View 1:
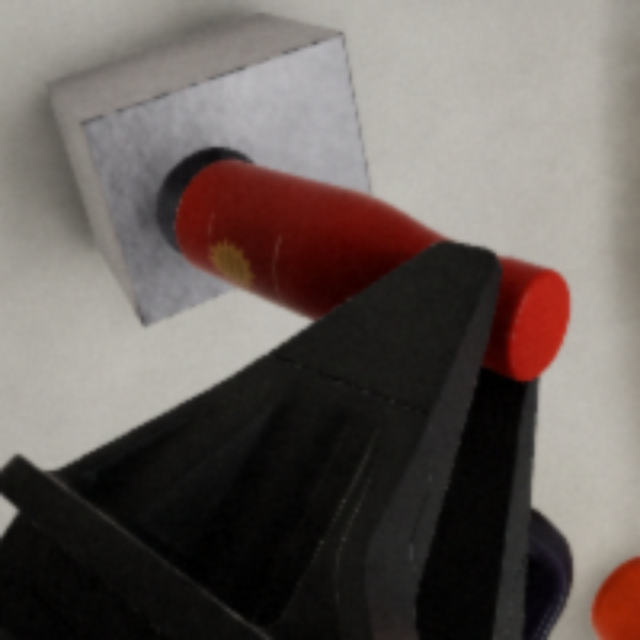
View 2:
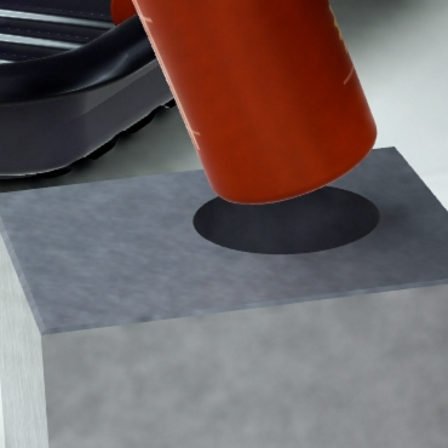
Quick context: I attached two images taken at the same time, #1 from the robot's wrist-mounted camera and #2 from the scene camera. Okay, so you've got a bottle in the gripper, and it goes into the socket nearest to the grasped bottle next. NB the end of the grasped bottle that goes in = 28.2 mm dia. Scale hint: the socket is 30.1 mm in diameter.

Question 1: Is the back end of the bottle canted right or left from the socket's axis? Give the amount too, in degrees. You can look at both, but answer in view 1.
Right, 18°
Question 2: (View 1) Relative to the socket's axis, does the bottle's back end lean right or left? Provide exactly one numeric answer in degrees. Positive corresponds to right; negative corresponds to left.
18
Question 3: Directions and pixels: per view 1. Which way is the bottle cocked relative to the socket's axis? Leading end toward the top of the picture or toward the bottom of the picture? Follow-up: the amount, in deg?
Down, 3°
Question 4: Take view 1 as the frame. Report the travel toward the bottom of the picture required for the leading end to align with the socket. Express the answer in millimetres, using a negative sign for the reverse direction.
0.7
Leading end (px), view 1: (217, 215)
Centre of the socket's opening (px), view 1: (212, 204)
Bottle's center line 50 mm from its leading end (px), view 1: (385, 275)
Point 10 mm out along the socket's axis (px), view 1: (227, 217)
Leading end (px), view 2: (298, 165)
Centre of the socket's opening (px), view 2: (286, 217)
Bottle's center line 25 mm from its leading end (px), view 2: (244, 29)
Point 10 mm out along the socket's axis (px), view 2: (284, 160)
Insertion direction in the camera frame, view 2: [0.06, 0.92, 0.39]
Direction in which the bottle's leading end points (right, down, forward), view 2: [0.37, 0.84, 0.40]
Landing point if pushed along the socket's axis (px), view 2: (300, 219)
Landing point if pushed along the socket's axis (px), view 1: (204, 202)
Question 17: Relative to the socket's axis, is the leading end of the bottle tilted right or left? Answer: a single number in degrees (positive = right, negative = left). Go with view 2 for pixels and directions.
18
